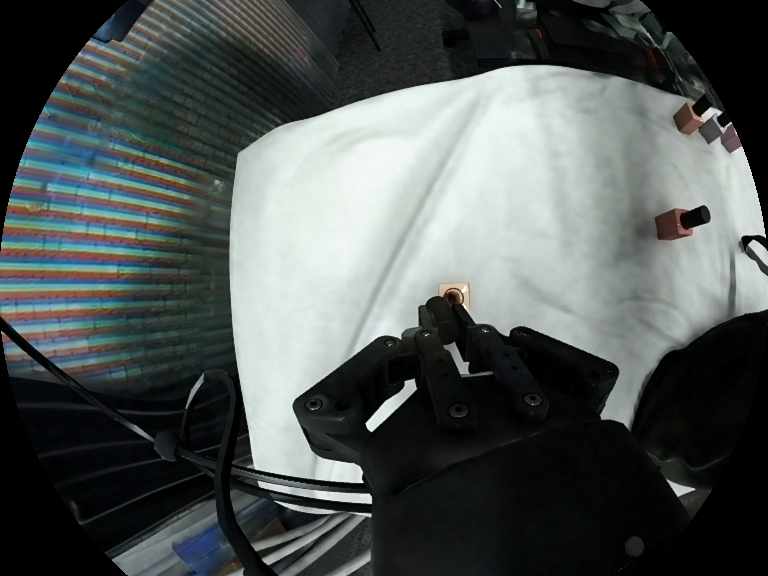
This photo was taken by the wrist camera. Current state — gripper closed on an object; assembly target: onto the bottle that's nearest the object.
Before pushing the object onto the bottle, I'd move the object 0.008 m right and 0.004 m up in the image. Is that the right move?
Not yet. Tilt the object's back end 17.2° left and 22.9° up in the image, pivoting on its leading end. Then make that move, and slide it straight on.
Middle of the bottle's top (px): [449, 300]
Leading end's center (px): [436, 306]
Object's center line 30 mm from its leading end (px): [444, 329]
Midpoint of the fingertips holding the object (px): [439, 317]
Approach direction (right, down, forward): [0.34, 0.00, 0.94]
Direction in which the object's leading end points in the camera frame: [0.01, -0.39, 0.92]
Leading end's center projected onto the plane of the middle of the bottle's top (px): [439, 305]
